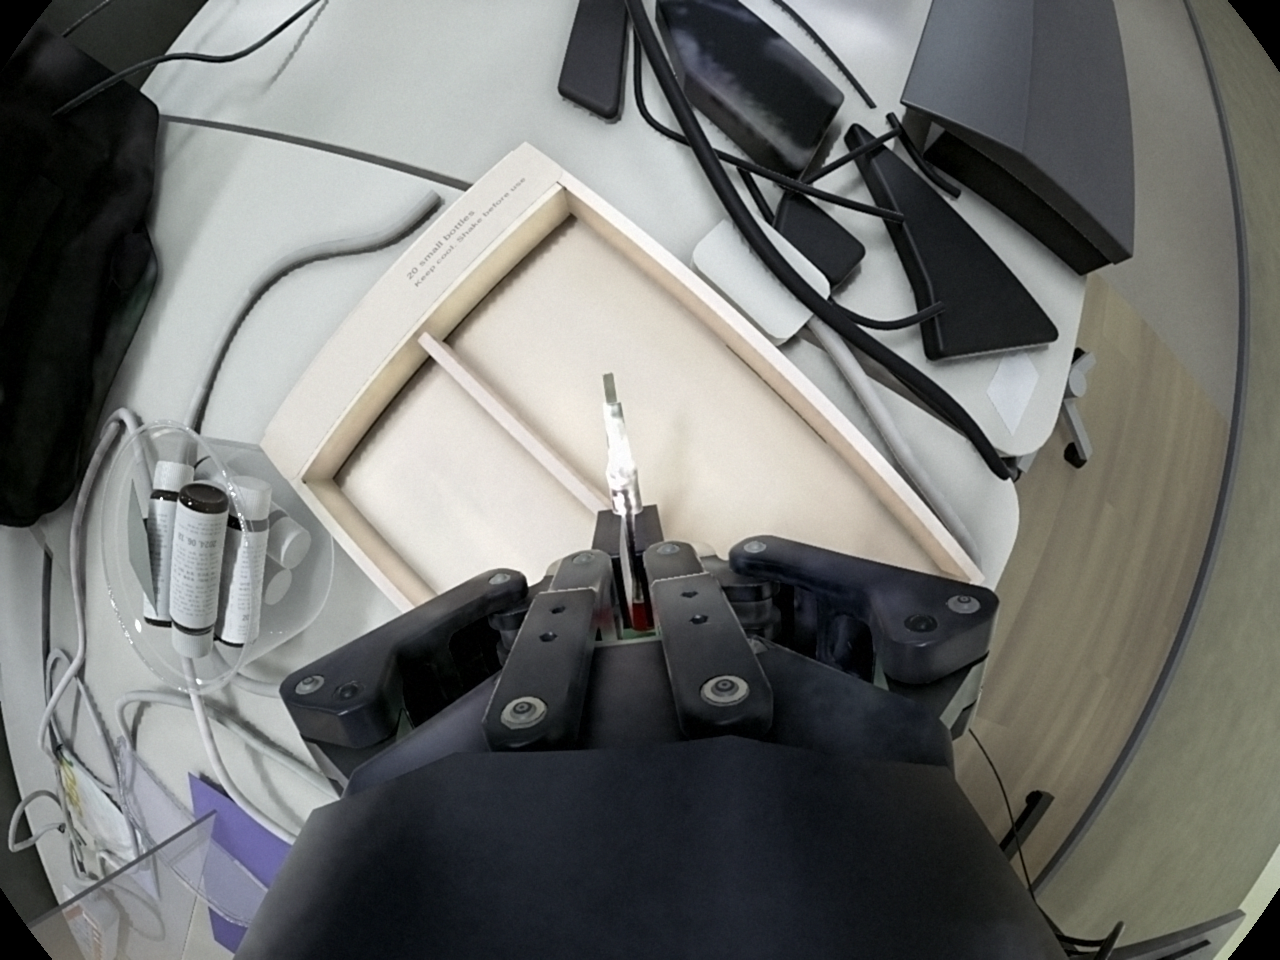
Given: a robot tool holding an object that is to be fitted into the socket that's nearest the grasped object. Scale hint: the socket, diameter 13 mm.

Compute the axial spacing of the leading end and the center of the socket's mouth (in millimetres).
4.8 mm
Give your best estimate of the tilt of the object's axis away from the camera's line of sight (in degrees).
58°
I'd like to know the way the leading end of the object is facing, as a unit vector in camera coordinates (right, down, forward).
[0.13, 0.95, 0.28]
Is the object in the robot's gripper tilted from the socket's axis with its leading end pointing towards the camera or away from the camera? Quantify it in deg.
0°
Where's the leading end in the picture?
(645, 625)
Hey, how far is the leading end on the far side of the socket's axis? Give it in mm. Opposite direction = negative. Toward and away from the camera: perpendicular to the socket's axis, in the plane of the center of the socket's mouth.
3.3
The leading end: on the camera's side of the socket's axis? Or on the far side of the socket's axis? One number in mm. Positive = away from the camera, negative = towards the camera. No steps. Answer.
3.3
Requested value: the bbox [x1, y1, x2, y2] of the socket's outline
[628, 631, 668, 654]
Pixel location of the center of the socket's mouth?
(648, 642)
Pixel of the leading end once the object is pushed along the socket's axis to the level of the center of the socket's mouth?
(647, 637)
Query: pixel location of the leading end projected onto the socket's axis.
(646, 630)
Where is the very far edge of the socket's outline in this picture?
(646, 632)
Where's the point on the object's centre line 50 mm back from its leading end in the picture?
(623, 479)
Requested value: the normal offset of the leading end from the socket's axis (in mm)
3.3 mm
